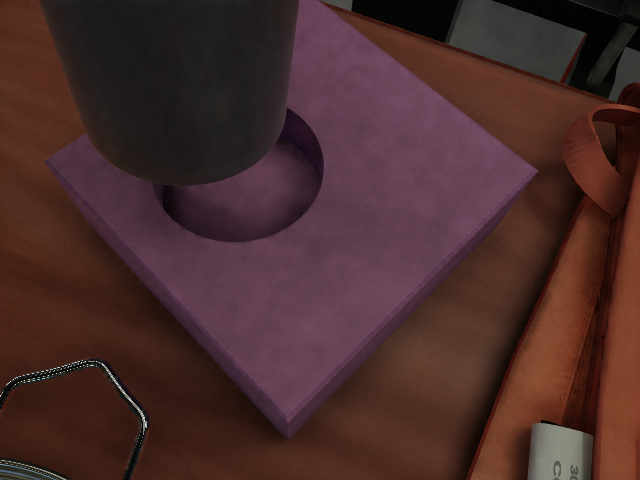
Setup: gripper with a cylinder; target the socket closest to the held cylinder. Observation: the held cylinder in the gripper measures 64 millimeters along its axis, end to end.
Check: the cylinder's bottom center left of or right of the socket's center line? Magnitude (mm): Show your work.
Bottom at (186, 105), socket at (238, 164)
Gap along the axis ≈ 24.6 mm
Pushed straight in, it lands at (202, 166)
Its miss has a component of 36.0 px left
Scale that way ≈ 3.97 px/mm
Offset = 36.0 / 3.97 = 9.1 mm
=> Left, 9.1 mm
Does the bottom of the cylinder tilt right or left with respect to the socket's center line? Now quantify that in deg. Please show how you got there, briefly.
Bottom at (186, 105)
20 mm back along its center line: (178, 29)
If it were straight, that would be at (168, 35)
The difference has a component of 10.3 px right
At about 5.55 px/mm, that's 10.3 / 5.55 = 1.9 mm
Its upper end leans asin(1.9 / 20) = 5° that way, so its bottom points left
=> Left, 5°
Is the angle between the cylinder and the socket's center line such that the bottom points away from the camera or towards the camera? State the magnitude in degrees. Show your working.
If it were straight, the cylinder would be seen about 39° from end-on
It's seen about 42° from end-on
Its upper end leans 42 - 39 = 3° away from the camera, so its bottom points towards the camera
=> Towards, 3°
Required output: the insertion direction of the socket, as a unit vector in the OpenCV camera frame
[-0.05, 0.42, 0.91]
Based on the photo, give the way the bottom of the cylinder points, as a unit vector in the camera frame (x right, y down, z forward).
[-0.13, 0.49, 0.86]
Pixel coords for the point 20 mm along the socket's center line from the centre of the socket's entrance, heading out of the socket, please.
(231, 115)
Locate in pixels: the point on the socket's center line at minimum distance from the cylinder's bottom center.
(229, 102)
